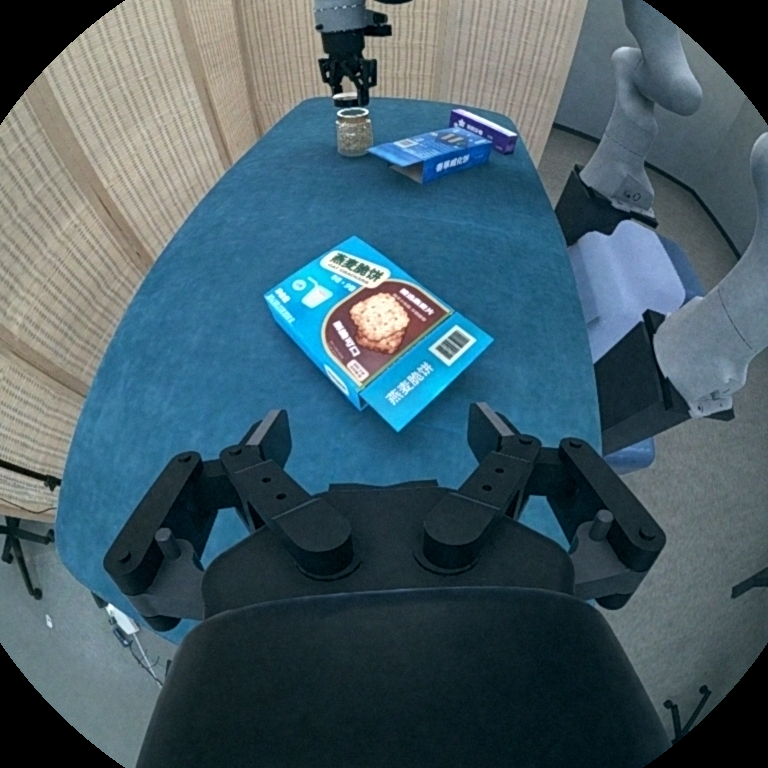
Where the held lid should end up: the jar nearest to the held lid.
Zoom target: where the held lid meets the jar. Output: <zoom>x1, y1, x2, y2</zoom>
<zoom>280, 40, 380, 140</zoom>
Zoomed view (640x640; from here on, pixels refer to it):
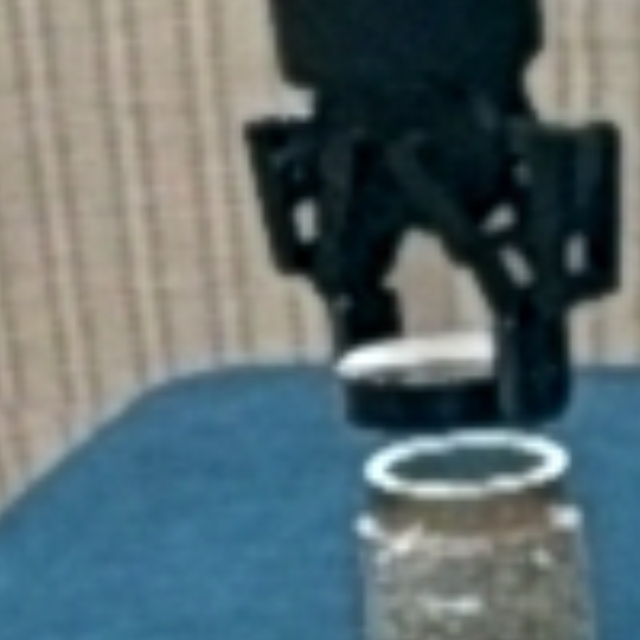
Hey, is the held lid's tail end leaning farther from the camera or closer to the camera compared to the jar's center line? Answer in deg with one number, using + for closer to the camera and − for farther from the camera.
-1
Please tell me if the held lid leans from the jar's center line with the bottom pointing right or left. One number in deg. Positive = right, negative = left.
0
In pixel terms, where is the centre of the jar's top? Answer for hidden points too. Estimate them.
(466, 463)
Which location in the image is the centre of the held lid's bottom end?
(447, 408)
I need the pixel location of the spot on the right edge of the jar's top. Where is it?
(564, 458)
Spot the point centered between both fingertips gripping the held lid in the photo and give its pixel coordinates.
(453, 403)
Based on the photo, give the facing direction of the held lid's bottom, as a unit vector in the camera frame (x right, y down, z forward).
[-0.02, 0.41, 0.91]
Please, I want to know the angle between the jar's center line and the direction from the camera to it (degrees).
73
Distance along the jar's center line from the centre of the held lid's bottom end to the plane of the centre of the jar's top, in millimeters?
22.4 mm
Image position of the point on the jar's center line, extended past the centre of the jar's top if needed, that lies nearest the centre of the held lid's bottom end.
(463, 402)
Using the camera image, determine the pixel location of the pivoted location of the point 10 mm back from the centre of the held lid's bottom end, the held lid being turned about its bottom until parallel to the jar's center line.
(446, 380)
